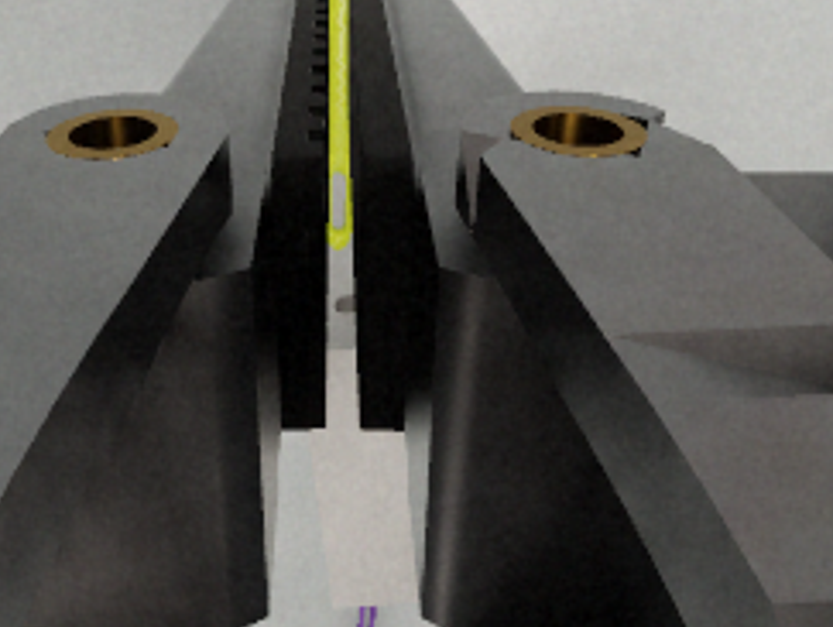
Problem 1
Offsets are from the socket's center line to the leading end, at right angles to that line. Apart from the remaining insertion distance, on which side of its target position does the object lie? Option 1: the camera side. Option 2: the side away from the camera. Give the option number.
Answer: 2
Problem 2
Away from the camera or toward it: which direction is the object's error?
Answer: Away from the camera.
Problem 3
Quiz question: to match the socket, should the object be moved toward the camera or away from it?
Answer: Toward it
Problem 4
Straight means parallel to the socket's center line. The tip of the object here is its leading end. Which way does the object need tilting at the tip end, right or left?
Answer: Right
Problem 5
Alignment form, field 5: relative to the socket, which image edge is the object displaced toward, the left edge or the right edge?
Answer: Left edge
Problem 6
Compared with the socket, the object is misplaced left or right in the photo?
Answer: Left
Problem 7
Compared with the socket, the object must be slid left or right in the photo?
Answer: Right
